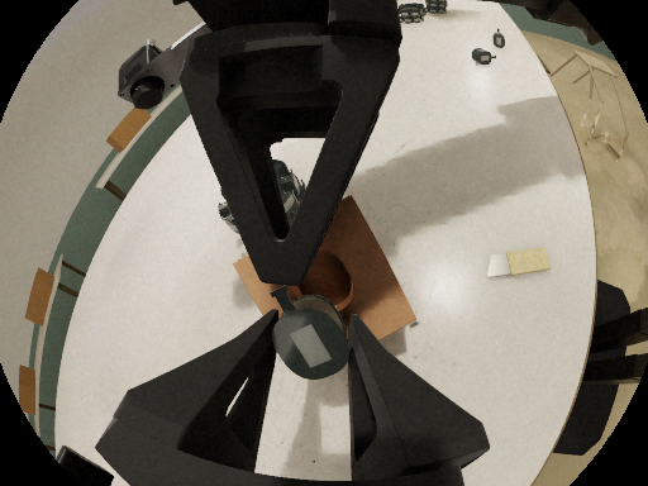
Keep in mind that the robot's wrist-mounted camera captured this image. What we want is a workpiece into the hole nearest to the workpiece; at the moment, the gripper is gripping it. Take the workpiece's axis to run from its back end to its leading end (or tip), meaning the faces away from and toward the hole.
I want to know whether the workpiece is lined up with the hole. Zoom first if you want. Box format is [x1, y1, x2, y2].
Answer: [200, 180, 420, 400]
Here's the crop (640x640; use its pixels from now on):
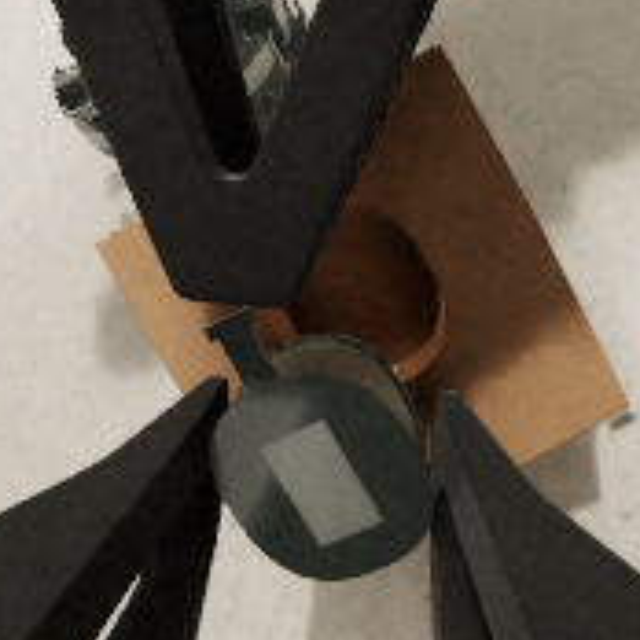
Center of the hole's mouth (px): (353, 303)
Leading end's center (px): (331, 428)
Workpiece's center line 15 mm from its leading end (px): (325, 468)
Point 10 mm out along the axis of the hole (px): (349, 317)
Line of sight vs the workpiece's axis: 24°
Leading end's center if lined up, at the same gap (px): (349, 317)
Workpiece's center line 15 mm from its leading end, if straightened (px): (323, 468)

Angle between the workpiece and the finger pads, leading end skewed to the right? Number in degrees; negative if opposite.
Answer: +1

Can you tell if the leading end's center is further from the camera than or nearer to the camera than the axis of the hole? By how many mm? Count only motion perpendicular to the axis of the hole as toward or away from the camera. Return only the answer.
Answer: 20 mm further

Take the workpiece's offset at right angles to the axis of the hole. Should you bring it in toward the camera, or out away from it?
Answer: In toward the camera

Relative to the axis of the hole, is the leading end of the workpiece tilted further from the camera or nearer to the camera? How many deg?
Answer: 0°
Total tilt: 1°
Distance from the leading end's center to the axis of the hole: 20 mm
